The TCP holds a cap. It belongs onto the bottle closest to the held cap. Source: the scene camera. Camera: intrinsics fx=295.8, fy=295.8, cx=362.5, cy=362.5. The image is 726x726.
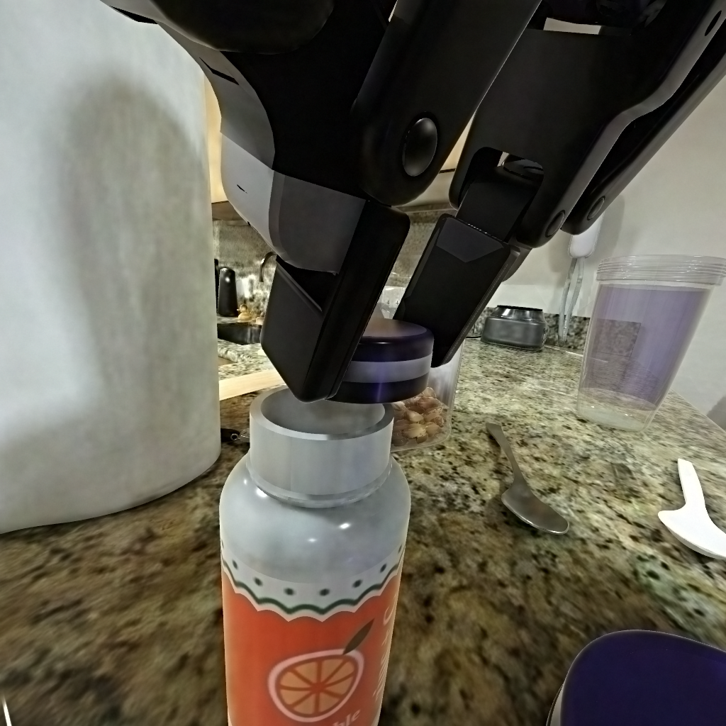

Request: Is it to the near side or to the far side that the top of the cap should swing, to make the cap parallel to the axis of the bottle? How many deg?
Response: 1° to the far side
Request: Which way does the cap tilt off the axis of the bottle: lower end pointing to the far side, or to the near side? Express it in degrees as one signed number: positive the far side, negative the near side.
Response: 1
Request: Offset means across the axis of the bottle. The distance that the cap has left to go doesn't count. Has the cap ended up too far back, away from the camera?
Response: Yes
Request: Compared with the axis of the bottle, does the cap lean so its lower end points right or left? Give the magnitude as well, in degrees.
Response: 1° right
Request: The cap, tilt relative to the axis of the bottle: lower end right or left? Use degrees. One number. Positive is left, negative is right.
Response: -1
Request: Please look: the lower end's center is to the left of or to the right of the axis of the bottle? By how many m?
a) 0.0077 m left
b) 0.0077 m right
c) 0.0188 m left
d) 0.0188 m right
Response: b
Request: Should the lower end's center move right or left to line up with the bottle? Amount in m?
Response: 0.0077 m left
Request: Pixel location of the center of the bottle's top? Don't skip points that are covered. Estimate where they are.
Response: (324, 404)
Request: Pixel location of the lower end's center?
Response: (355, 375)
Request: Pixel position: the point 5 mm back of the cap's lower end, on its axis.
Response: (356, 358)
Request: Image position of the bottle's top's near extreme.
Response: (317, 440)
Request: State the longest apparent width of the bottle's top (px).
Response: 144
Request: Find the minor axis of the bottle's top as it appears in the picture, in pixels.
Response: 58
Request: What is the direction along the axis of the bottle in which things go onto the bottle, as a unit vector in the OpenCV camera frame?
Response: [-0.08, 0.97, 0.25]
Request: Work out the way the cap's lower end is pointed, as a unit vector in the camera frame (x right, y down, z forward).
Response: [-0.07, 0.96, 0.27]
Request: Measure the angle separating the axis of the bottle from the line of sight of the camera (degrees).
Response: 67
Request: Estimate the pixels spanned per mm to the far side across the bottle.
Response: 1.5
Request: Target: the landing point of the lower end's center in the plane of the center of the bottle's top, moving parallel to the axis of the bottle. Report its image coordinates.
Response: (353, 395)
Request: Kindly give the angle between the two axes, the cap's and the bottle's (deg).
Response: 2
